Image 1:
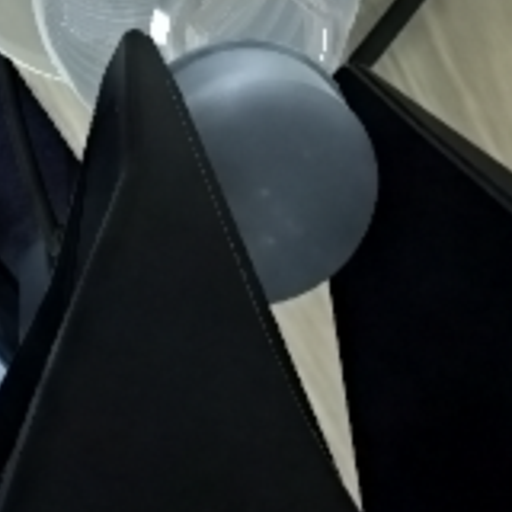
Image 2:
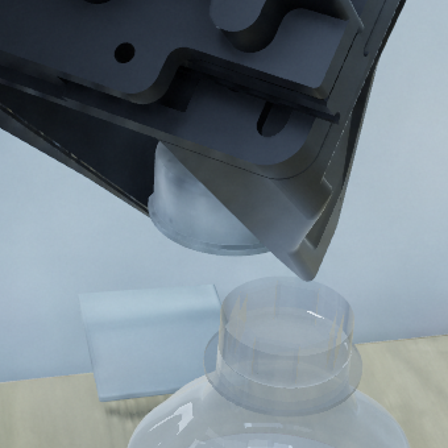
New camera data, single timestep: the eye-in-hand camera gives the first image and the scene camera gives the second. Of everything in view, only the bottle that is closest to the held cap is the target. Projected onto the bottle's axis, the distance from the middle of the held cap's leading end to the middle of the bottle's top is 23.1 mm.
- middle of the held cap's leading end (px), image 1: (236, 151)
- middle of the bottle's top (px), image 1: (268, 53)
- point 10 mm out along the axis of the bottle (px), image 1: (289, 74)
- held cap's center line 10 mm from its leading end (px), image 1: (259, 190)
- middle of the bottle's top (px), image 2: (288, 313)
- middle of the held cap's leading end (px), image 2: (230, 209)
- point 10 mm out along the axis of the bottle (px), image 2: (292, 269)
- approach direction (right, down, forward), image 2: [-0.10, 0.84, 0.54]
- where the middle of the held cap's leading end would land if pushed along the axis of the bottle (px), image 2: (225, 314)
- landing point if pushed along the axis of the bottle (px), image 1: (195, 89)
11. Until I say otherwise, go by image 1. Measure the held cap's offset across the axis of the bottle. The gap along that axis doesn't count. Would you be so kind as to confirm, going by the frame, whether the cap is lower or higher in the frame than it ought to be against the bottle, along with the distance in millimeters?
Lower, 4.8 mm
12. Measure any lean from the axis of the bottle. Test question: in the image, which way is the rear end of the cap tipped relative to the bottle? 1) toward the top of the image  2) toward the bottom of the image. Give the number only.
2
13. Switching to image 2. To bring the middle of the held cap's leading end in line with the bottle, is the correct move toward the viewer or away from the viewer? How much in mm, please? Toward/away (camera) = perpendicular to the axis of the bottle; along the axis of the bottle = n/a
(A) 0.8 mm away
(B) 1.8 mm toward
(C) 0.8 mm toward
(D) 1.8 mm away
D
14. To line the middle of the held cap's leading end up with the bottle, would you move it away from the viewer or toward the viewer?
away
